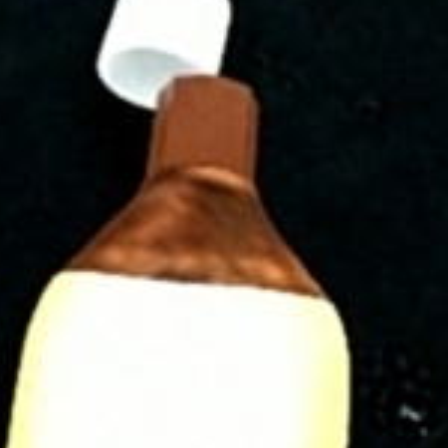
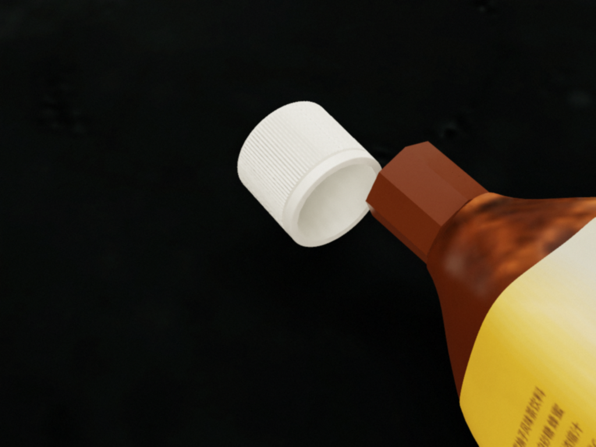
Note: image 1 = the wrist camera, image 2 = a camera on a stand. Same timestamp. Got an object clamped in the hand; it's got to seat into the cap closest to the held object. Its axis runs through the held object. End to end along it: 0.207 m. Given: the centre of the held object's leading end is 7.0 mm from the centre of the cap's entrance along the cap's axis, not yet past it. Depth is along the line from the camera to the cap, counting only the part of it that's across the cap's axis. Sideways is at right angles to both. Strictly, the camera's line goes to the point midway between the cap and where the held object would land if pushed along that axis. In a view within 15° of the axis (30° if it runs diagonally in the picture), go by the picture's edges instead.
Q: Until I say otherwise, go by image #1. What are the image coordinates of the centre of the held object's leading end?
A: (208, 99)
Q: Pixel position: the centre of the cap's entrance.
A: (154, 78)
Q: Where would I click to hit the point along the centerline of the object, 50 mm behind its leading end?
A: (187, 313)
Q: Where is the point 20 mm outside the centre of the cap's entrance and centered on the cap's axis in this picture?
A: (135, 149)
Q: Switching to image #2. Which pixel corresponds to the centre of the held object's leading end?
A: (399, 178)
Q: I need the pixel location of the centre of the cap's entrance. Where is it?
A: (337, 202)
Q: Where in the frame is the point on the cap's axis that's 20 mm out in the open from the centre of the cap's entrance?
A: (385, 253)
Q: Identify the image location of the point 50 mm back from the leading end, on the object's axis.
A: (547, 305)
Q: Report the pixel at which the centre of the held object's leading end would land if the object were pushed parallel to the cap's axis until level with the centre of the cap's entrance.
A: (382, 161)
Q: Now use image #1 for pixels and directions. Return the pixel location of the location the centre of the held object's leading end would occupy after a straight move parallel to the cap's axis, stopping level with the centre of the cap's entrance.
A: (213, 75)
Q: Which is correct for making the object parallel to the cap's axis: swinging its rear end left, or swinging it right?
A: left
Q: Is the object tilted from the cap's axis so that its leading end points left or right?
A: left
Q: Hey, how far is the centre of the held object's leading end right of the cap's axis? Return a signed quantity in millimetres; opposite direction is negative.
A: 13.5
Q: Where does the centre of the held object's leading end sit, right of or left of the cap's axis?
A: right
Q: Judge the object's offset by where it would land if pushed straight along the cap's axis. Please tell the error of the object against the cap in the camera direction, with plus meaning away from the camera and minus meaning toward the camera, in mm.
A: -7.6 mm
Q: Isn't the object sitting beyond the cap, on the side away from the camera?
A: No
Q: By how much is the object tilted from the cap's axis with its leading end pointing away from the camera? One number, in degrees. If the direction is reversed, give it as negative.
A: -2
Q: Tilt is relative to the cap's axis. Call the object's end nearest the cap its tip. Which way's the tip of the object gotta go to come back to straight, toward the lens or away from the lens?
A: Away
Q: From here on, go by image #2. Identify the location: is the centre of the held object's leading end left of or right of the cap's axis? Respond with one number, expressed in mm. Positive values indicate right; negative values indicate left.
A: 15.5
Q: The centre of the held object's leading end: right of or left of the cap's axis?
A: right
